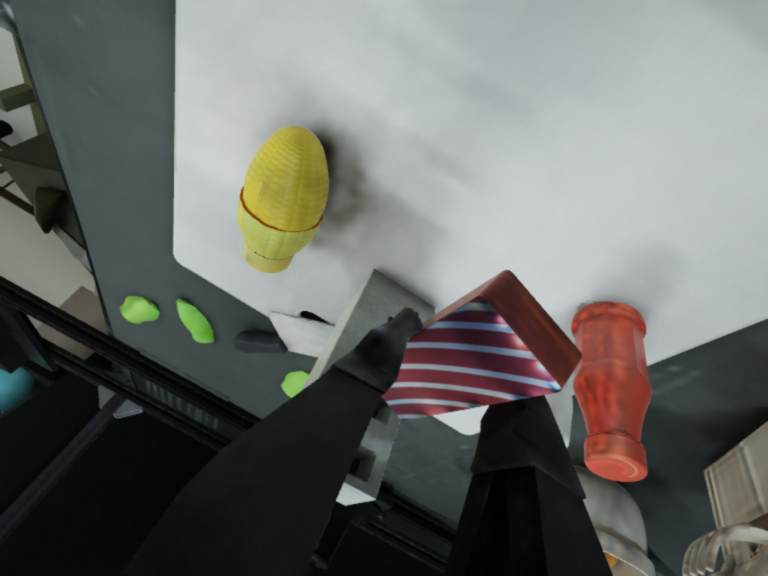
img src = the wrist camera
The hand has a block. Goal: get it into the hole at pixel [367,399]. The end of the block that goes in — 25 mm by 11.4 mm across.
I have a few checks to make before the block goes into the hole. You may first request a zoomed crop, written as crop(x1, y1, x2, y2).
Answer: crop(210, 150, 610, 550)
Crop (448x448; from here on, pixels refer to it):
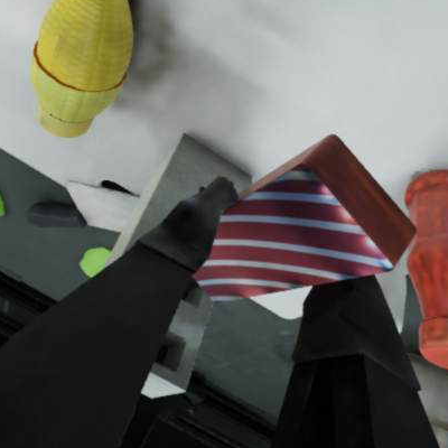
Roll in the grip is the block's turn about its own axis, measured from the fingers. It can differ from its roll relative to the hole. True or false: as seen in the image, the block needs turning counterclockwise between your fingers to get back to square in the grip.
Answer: True
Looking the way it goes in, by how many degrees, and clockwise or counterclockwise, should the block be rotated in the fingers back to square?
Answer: It should be rotated 21° counterclockwise back to square.
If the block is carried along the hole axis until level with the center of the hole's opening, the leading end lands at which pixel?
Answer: (159, 290)
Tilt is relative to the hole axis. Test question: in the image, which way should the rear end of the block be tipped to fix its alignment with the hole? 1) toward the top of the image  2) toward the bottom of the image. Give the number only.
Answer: 1
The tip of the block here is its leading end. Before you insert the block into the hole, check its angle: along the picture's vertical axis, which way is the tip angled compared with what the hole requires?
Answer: Up
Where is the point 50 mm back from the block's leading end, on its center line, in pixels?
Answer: (285, 229)
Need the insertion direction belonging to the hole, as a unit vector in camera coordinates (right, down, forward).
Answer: [-0.46, 0.49, 0.74]
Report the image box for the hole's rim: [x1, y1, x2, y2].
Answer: [143, 251, 206, 308]
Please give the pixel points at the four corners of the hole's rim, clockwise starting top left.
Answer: (155, 251), (206, 281), (197, 308), (143, 277)
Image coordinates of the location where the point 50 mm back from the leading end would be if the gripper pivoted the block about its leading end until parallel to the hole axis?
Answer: (296, 201)
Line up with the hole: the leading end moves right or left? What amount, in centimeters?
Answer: Right, 0.74 cm
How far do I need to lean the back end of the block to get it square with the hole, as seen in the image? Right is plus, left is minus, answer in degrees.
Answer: 5°
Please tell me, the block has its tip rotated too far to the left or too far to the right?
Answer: Too far to the right.
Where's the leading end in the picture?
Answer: (201, 263)
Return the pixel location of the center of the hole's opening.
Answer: (176, 279)
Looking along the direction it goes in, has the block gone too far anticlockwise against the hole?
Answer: No
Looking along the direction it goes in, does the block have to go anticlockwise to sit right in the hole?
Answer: Yes
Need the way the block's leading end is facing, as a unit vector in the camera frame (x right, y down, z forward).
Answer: [-0.38, 0.38, 0.85]
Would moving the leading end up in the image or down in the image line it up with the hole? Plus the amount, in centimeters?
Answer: Up, 0.56 cm
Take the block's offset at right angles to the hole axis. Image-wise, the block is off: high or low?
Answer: Low
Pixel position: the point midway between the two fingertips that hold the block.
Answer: (283, 213)
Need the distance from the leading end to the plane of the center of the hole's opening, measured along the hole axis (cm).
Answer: 3.60 cm
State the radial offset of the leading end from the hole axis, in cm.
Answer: 0.93 cm
